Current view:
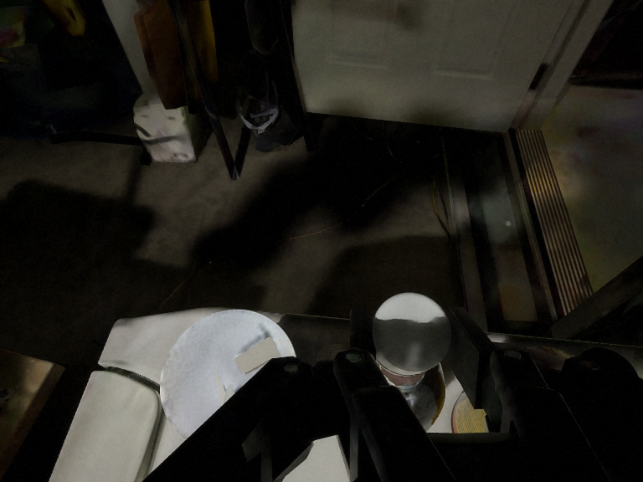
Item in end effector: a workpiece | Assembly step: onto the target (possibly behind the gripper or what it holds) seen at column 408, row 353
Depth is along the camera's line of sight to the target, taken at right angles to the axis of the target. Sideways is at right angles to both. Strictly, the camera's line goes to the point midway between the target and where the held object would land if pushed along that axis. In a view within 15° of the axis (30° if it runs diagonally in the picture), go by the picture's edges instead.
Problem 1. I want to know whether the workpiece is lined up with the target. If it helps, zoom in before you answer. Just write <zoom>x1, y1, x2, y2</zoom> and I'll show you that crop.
<zoom>330, 270, 470, 410</zoom>
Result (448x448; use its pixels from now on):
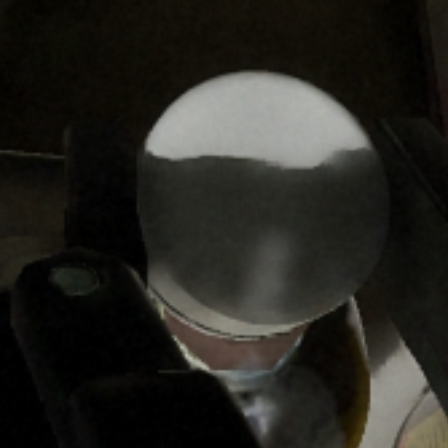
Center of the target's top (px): (250, 266)
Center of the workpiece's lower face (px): (237, 216)
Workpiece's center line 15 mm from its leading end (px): (259, 199)
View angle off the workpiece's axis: 13°
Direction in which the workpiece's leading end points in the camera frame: [0.01, 0.35, 0.94]
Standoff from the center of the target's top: 38.9 mm
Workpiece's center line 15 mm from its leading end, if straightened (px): (257, 174)
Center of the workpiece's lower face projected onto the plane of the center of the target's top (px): (197, 300)
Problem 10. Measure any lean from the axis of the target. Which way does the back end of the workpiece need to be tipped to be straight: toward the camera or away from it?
The back end needs to be tipped away from the camera.
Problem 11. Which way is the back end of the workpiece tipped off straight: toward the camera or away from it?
The back end is tipped toward the camera.
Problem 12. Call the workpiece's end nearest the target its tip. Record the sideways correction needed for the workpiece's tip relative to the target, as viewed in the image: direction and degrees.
Right, 6°
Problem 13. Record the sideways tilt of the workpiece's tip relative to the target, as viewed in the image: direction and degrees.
Left, 6°
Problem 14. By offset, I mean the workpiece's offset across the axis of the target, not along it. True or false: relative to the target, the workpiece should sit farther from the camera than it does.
True
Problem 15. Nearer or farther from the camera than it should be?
nearer
